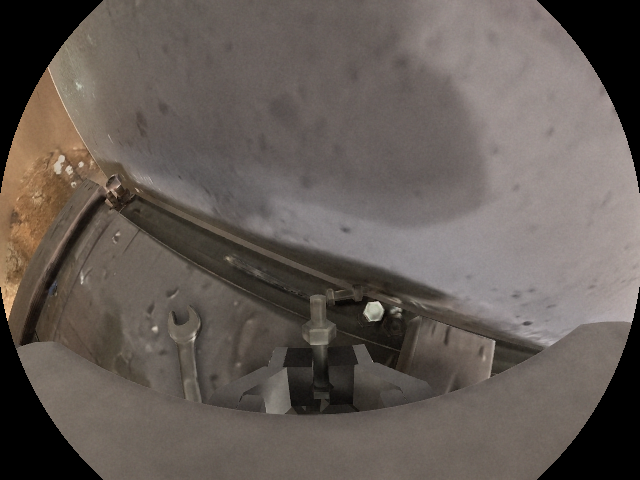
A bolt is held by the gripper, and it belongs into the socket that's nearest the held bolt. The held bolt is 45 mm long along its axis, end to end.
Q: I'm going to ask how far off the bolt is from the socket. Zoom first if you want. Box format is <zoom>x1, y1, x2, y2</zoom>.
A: <zoom>250, 280, 400, 430</zoom>
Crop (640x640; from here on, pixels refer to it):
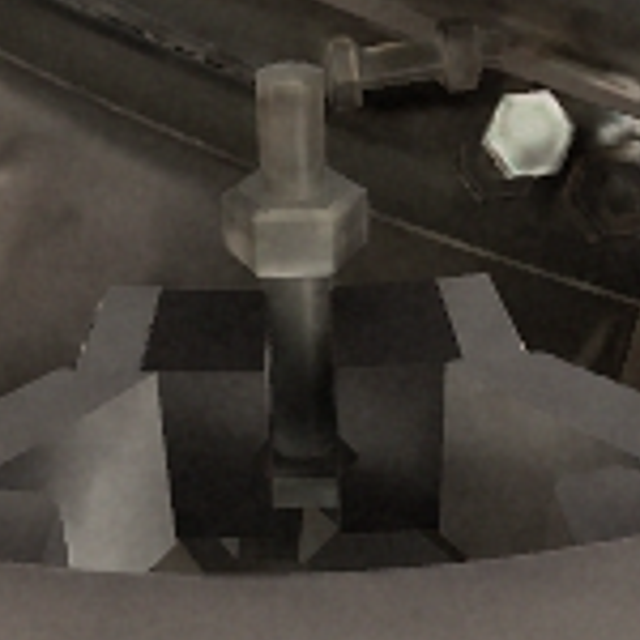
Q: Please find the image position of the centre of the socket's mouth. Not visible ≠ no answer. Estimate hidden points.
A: (271, 525)
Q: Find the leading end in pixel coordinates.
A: (304, 476)
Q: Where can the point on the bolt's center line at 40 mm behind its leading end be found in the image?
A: (291, 120)
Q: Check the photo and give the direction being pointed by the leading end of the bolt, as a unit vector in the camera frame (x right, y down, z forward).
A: [0.03, 1.00, 0.07]
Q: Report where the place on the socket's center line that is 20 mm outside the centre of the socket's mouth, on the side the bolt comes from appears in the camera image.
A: (285, 361)
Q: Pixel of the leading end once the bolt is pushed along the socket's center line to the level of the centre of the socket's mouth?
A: (301, 508)
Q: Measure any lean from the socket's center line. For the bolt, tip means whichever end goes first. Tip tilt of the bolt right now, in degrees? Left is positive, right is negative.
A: -5°
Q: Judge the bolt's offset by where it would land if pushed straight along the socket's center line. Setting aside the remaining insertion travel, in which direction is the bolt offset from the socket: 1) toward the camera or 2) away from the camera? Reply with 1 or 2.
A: 2
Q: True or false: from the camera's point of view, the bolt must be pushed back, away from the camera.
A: False
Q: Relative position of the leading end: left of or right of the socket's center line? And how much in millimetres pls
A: right, 2.8 mm
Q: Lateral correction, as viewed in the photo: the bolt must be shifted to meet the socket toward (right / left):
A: Left
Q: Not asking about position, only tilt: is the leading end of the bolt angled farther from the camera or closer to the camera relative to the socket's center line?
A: farther
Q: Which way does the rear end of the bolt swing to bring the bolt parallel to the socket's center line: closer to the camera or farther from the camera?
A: farther
